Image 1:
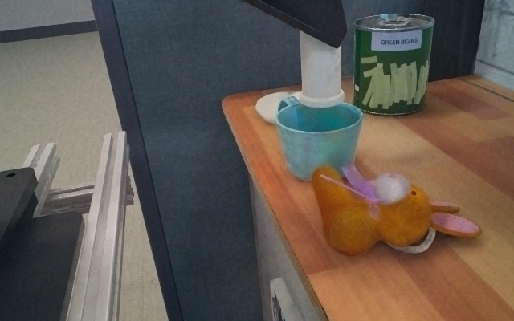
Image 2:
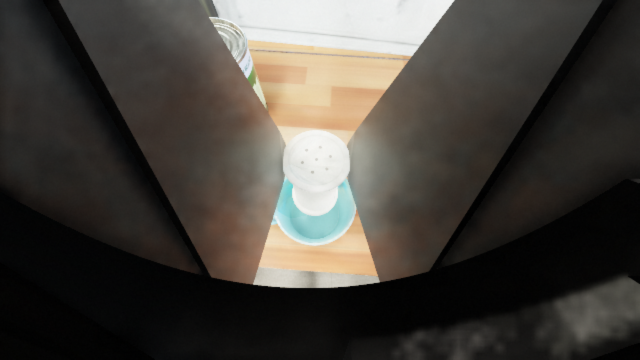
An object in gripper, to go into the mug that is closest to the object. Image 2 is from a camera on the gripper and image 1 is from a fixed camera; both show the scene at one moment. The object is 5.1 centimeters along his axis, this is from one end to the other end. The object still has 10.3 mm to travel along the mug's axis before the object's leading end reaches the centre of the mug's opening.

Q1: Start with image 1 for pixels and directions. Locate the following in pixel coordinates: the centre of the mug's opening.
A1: (318, 114)
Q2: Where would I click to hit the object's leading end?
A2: (321, 99)
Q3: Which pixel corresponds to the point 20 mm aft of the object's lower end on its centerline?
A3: (321, 70)
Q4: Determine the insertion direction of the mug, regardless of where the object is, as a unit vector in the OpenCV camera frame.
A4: [0.08, 0.88, 0.46]
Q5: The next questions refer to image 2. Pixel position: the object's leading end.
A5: (315, 193)
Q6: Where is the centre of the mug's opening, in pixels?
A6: (314, 201)
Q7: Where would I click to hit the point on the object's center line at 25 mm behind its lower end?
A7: (315, 180)
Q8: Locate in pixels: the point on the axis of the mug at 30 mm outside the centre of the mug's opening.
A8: (314, 187)
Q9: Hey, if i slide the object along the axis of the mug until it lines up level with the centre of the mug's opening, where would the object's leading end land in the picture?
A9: (315, 198)
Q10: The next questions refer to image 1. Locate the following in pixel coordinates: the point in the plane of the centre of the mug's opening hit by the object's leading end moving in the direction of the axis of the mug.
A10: (321, 114)
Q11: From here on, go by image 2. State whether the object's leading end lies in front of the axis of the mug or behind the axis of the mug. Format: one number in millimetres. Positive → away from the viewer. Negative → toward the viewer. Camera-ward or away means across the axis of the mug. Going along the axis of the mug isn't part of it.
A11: +2.3
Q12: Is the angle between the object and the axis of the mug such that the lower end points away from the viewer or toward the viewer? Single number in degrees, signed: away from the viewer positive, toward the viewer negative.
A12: +1
